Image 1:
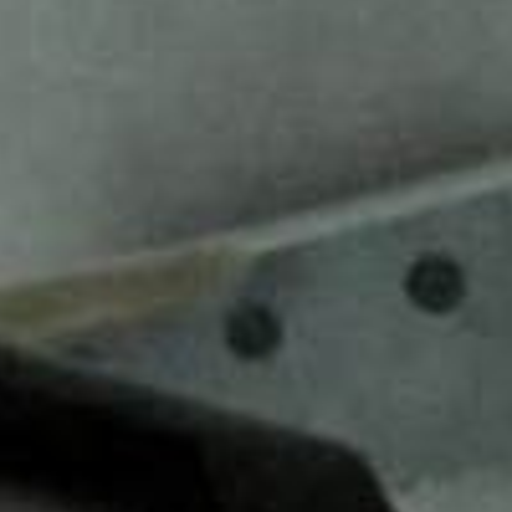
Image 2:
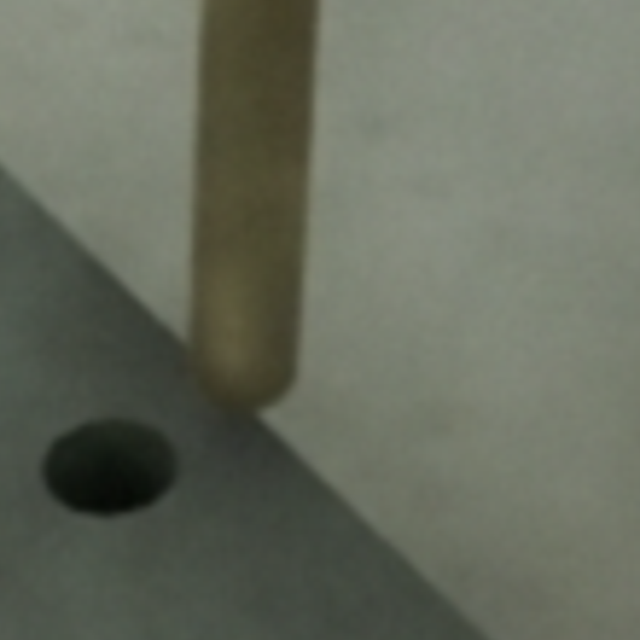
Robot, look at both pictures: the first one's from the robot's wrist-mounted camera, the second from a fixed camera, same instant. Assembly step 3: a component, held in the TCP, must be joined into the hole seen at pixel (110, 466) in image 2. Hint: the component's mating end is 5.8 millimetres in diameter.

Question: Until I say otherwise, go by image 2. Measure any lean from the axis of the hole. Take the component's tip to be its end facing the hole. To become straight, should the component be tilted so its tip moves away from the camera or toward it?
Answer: It should be tilted so its tip moves away from the camera.

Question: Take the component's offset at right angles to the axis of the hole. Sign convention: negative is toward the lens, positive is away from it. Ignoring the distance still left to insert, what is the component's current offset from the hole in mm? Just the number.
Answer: 4.7

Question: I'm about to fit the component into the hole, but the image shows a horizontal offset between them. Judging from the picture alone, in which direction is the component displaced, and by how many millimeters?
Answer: Right, 6.8 mm.

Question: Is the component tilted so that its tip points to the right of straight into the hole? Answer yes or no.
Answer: no

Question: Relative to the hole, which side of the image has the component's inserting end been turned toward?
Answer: Left
